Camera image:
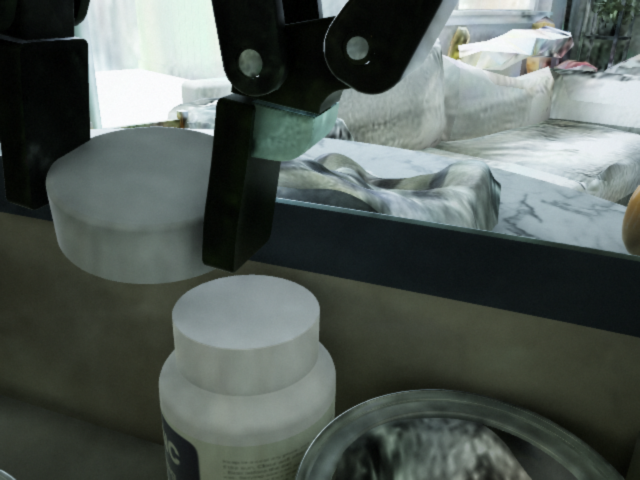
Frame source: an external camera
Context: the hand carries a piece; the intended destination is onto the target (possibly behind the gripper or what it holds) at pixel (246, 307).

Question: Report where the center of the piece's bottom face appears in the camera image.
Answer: (158, 223)
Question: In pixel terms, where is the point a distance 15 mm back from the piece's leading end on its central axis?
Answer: (154, 171)
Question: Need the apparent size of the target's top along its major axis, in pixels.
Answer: 148 px
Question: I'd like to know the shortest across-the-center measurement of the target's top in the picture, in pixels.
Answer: 75 px
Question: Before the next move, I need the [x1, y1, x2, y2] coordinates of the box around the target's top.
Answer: [171, 274, 319, 348]
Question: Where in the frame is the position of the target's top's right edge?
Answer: (318, 301)
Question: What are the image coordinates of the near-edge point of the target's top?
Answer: (254, 349)
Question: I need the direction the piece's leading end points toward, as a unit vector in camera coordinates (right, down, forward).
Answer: [-0.10, 0.80, 0.60]
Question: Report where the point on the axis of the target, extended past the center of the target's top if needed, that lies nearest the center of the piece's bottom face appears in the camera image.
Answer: (243, 216)
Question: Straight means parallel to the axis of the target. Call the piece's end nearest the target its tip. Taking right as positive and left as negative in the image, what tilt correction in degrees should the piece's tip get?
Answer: 2°
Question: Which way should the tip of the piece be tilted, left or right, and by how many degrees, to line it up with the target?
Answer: Right, 2 degrees
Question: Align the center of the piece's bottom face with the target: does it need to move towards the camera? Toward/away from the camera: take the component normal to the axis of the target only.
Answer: No
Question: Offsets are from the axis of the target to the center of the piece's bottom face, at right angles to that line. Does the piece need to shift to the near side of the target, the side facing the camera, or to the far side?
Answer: far
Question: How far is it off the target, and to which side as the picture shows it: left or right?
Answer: 21.5 mm to the left
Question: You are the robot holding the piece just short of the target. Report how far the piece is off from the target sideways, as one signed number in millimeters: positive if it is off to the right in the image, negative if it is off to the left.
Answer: -21.5 mm
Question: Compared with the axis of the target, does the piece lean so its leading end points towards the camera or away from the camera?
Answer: Away
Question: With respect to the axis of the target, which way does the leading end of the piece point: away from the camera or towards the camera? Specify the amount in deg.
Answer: Away, 14 deg
